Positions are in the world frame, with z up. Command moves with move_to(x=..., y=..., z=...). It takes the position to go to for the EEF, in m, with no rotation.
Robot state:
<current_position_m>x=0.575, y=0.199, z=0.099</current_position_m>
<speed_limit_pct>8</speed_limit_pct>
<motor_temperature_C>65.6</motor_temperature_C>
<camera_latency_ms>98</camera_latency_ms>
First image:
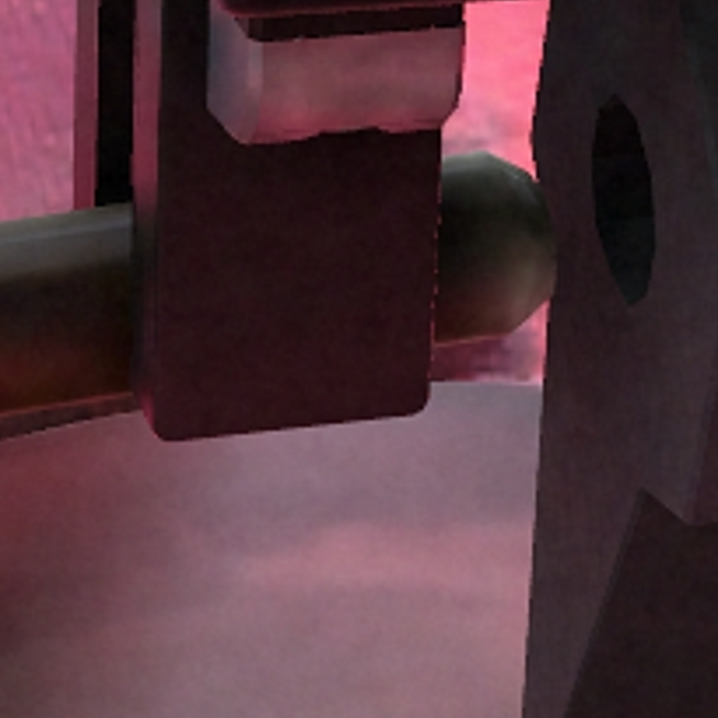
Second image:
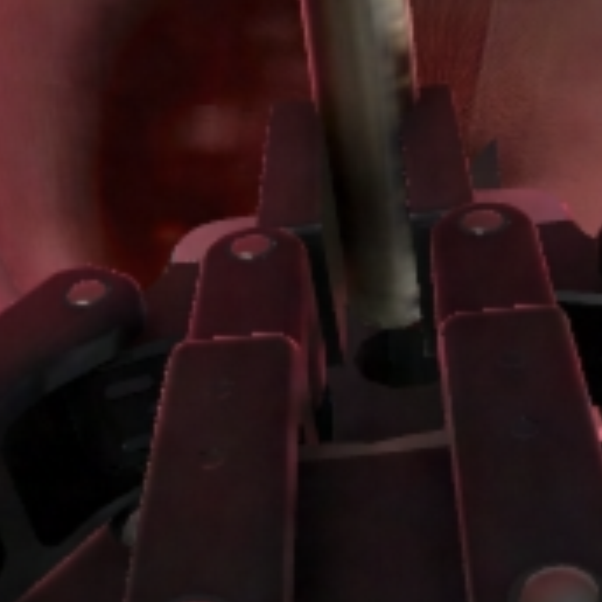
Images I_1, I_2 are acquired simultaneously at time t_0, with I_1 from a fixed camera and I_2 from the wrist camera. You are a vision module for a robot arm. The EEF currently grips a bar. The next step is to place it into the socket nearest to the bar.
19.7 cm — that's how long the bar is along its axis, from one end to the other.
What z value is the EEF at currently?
0.099
